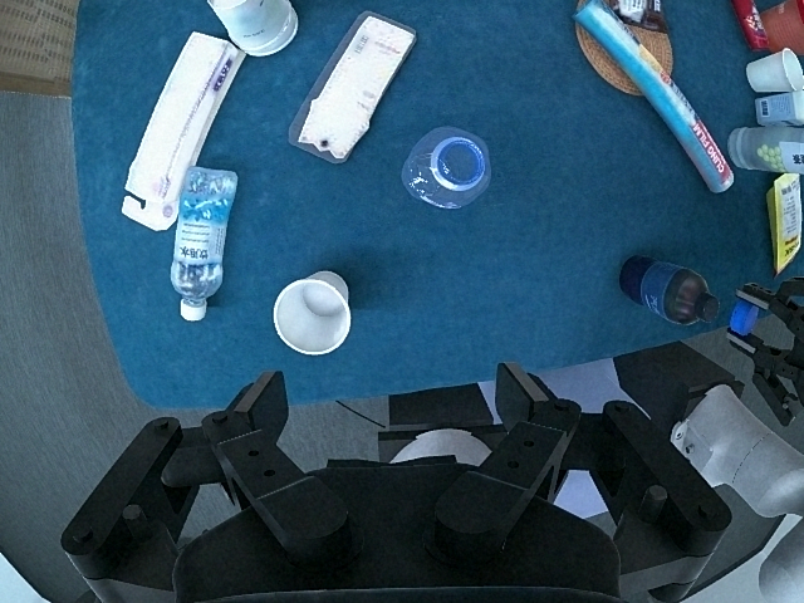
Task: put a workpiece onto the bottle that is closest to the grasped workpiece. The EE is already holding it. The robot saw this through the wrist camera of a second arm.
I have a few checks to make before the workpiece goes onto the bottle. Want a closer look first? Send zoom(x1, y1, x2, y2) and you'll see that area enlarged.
zoom(670, 230, 800, 360)
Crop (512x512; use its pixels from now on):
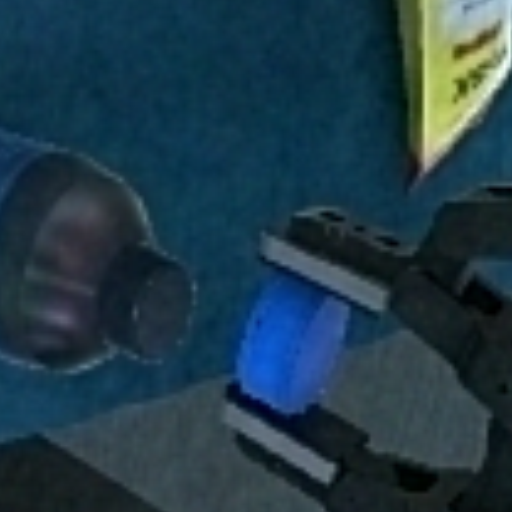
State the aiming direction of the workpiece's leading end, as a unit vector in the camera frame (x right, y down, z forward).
[-0.22, -0.38, 0.90]
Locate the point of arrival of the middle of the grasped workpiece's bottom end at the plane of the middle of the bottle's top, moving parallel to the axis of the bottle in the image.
(167, 277)
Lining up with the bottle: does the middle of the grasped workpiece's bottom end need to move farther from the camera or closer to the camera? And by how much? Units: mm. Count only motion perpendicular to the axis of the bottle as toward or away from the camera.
Unclear from this view: probably between 3 mm closer and 7 mm farther. I'd look again from closer, or from another side.
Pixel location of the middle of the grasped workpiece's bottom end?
(273, 325)
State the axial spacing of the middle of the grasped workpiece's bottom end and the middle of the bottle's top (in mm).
39 mm
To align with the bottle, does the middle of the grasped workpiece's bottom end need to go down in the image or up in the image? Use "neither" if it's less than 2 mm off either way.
Down
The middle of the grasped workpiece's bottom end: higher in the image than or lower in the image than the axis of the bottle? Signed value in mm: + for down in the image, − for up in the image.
-9
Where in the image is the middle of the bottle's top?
(166, 313)
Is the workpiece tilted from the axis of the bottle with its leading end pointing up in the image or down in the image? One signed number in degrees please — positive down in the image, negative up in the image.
-3
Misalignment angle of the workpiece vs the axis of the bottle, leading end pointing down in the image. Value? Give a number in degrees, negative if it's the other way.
-3
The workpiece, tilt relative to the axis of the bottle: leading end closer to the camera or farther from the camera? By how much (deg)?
Closer, 11°
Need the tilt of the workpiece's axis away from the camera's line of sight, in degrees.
68°
